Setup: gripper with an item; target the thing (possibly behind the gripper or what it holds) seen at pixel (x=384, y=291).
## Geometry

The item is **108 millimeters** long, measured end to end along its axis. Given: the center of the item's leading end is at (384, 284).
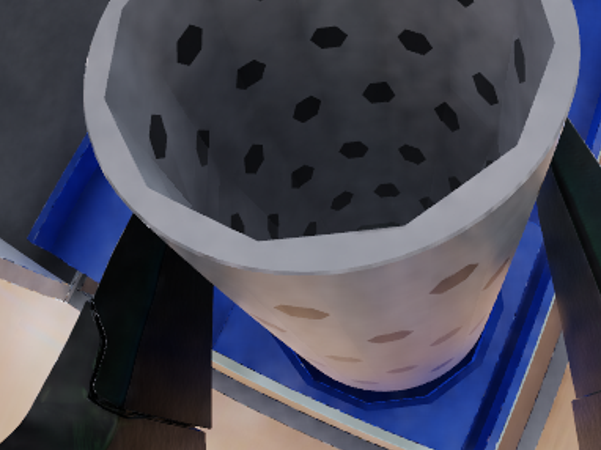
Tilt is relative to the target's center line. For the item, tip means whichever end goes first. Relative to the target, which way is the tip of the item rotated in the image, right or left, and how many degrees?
Right, 6 degrees
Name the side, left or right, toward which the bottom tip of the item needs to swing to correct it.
left
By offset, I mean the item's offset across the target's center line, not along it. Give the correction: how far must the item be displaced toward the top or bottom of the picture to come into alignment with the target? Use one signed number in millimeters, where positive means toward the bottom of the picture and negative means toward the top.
+1 mm
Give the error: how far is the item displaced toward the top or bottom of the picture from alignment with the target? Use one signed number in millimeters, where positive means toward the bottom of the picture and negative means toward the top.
-1 mm
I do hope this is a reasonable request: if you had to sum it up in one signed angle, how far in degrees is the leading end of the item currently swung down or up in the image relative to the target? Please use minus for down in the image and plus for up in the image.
-6°
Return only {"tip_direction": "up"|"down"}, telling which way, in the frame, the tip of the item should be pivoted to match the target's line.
{"tip_direction": "up"}
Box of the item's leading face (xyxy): [279, 187, 492, 391]
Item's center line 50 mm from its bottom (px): (366, 216)
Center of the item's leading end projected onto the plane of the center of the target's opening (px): (383, 288)
